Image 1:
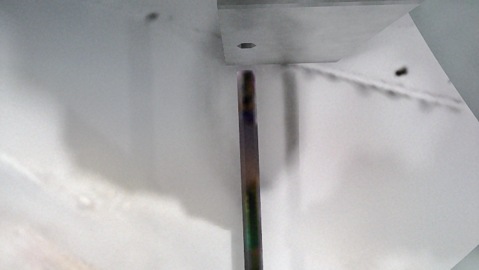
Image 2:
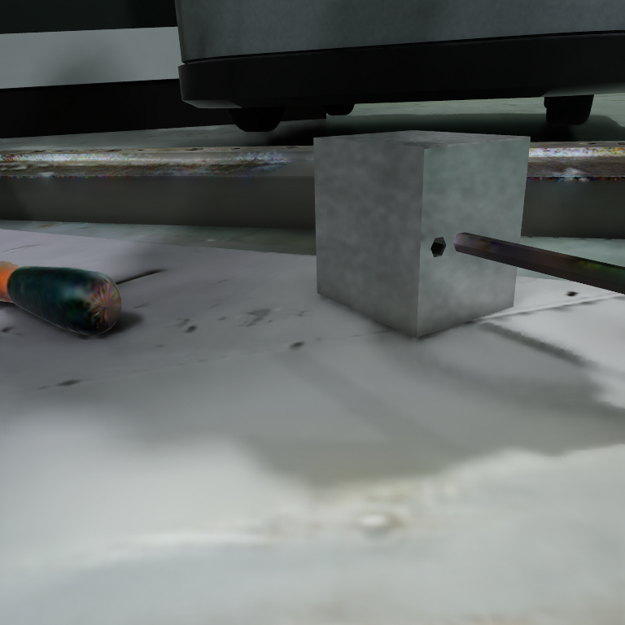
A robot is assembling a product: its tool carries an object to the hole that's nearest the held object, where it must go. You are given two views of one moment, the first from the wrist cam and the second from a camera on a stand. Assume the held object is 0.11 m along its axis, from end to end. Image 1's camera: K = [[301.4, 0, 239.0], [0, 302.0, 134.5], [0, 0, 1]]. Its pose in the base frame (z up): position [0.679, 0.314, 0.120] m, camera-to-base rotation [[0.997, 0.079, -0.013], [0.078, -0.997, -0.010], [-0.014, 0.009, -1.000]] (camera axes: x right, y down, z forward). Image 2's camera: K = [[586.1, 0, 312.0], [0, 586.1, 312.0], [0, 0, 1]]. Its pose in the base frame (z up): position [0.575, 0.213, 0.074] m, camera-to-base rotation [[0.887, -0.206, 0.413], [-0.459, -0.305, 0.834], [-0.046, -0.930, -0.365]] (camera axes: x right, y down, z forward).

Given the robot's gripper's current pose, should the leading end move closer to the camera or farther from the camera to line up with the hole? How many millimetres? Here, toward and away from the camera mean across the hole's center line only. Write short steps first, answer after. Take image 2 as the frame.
Image 2: leading end at (460, 241), hole at (438, 247)
Image 1: leading end at (246, 71), hole at (246, 45)
Let g be the gap along the axis, d the offset away from image 2's camera, and s the offset downward in image 2
s ≈ -2.9 mm
In image 2 it looks 5.1 mm out along the axis: 0.74 g + 0.68 d + 0.01 s = 5.1
In image 1 it looks -0.4 mm across the axis (right is positive): 0.93 d - 0.36 s = -0.4
Solving: g = 8.4 mm, d = -1.6 mm
Answer: Farther, 1.6 mm

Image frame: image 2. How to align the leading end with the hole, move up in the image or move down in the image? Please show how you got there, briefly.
Leading end at (460, 241), hole at (438, 247)
Gap along the axis ≈ 8.3 mm
Pushed straight in, it lands at (437, 236)
Its miss has a component of 10.4 px up in the image
Scale that way ≈ 3.62 px/mm
Offset = 10.4 / 3.62 = 2.9 mm
Answer: Down
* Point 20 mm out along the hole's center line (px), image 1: (248, 112)
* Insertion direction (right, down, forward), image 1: [-0.03, -1.00, -0.01]
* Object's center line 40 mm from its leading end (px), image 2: (601, 275)
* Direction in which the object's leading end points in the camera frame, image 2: [-0.56, -0.27, 0.78]
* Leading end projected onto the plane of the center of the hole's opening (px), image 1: (245, 42)

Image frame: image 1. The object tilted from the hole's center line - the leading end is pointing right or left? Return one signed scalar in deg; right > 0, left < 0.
0

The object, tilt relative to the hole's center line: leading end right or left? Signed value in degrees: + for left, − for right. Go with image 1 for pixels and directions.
0
